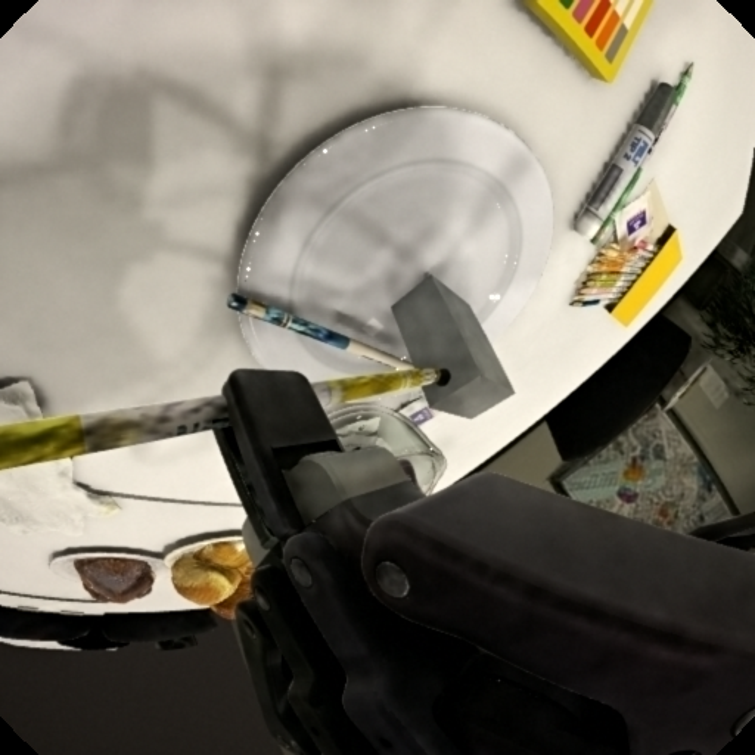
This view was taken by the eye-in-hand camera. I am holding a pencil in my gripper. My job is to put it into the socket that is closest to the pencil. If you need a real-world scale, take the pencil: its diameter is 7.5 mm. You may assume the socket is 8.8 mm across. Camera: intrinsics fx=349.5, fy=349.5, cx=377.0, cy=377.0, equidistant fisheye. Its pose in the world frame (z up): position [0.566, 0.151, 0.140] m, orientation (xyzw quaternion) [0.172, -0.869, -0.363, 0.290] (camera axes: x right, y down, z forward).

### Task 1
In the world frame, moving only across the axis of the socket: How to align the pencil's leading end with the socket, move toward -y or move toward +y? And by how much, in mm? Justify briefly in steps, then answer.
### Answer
Move toward the bottom of the picture ≈ -0.1 mm, along [0.17, 0.86, 0.49]
Move further from the camera ≈ 0.3 mm, along [0.09, 0.48, -0.87]
y: -0.1 × 0.86 + 0.3 × 0.48 = 0.1 mm
So: +y, 0.1 mm
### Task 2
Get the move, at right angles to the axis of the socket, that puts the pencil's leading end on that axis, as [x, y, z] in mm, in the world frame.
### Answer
[0.0, 0.1, -0.3]
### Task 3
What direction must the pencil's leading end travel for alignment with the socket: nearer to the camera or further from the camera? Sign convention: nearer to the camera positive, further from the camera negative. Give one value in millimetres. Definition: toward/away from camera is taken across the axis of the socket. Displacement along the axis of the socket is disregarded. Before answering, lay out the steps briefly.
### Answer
Leading end at [434, 374], socket at [442, 377]
Gap along the axis ≈ 7.6 mm
Pushed straight in, it lands at [443, 377]
Its miss has a component of 0.5 px nearer to the camera
Scale that way ≈ 1.76 px/mm
Offset = 0.5 / 1.76 = 0.3 mm
So: -0.3
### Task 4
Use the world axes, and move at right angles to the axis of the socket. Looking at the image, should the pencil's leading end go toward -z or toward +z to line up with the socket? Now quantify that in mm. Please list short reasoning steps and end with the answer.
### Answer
Move toward the bottom of the picture ≈ -0.1 mm, along [0.17, 0.86, 0.49]
Move further from the camera ≈ 0.3 mm, along [0.09, 0.48, -0.87]
z: -0.1 × 0.49 + 0.3 × -0.87 = -0.3 mm
So: -z, 0.3 mm
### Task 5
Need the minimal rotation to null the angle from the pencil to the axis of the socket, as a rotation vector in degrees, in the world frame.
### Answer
[3, 18, -6]
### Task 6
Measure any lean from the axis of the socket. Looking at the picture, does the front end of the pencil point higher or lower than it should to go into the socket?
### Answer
higher
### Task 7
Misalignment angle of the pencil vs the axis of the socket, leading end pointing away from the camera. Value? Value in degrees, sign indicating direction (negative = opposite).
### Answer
13
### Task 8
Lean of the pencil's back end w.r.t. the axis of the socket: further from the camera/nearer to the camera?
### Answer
nearer
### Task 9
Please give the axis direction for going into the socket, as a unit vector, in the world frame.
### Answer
[-0.98, 0.19, 0.00]
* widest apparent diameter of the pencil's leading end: 15 px
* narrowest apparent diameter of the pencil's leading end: 13 px
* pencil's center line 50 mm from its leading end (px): [368, 385]
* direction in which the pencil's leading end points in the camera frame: [0.57, -0.08, 0.82]
